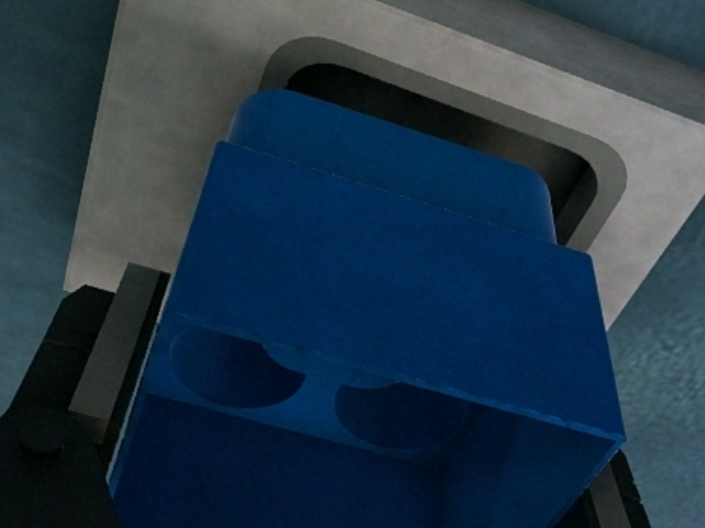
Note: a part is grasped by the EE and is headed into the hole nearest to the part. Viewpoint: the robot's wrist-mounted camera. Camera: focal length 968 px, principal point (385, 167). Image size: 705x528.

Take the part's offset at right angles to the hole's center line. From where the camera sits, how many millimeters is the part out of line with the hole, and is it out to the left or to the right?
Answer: 7.8 mm, to the left
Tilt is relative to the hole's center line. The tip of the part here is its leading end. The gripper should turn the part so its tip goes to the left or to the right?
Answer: So the tip goes to the right.
